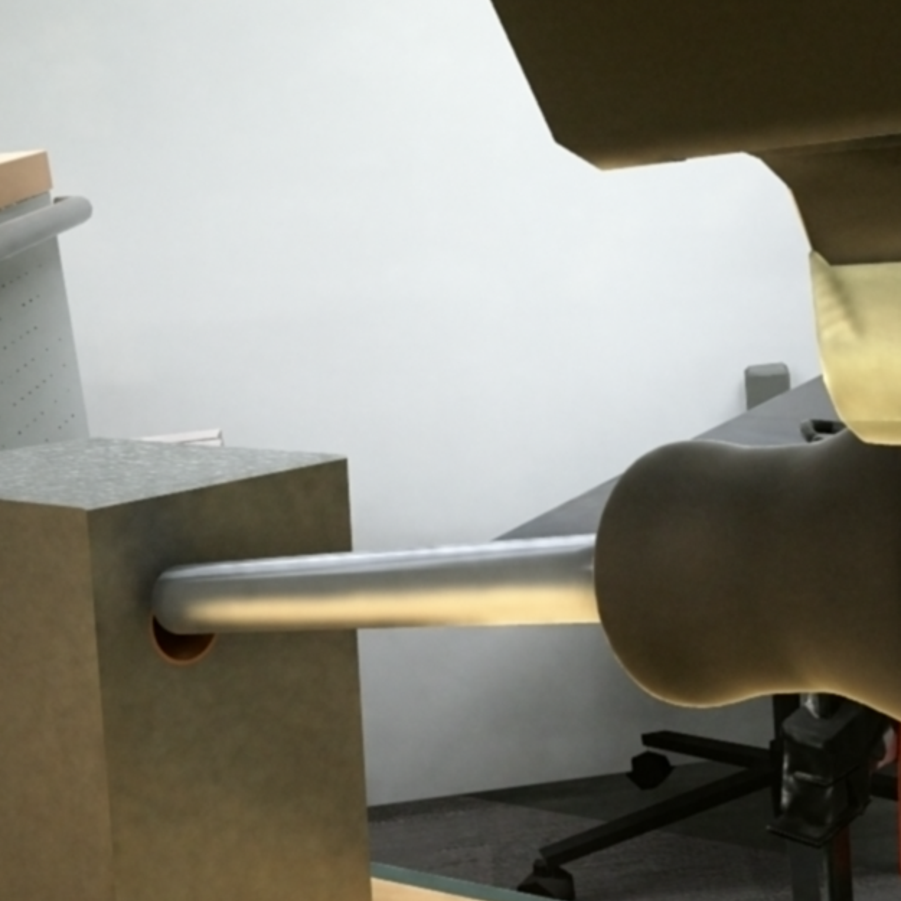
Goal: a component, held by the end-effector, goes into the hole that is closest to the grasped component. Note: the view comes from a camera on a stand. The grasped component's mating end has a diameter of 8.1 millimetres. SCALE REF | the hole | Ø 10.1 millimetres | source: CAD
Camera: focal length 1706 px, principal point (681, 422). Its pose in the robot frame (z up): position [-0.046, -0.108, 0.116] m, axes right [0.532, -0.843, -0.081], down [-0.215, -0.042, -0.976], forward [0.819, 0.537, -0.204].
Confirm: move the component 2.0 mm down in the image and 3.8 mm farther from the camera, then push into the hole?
No. Swing the component's back end 6° down in the image and 10° farther from the camera, pivoting on its leading end. Then make that move, and guide it straight in.
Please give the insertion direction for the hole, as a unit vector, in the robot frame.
[0.00, 1.00, 0.00]
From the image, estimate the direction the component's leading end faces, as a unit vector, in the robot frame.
[0.12, 0.98, -0.17]
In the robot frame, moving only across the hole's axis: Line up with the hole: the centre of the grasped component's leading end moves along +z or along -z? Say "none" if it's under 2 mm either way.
-z
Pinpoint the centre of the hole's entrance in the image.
(186, 617)
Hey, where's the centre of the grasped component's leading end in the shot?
(179, 599)
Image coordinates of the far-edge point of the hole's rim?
(218, 622)
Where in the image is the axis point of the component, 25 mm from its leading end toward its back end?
(309, 592)
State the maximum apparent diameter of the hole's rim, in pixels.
86
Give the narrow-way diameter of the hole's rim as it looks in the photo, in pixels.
65
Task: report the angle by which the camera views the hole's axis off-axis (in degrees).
42
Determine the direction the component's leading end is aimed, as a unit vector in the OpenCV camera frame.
[-0.75, 0.10, 0.66]
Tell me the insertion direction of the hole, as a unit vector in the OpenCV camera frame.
[-0.84, -0.04, 0.54]
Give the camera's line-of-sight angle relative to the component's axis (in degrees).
32
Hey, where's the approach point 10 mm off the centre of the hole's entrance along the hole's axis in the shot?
(246, 626)
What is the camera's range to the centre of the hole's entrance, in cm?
21.2 cm
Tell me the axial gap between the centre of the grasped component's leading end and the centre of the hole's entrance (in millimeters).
2.4
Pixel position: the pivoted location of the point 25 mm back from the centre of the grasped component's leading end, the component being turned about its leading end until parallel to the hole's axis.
(337, 622)
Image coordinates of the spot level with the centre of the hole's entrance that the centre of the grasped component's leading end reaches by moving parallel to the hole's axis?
(164, 597)
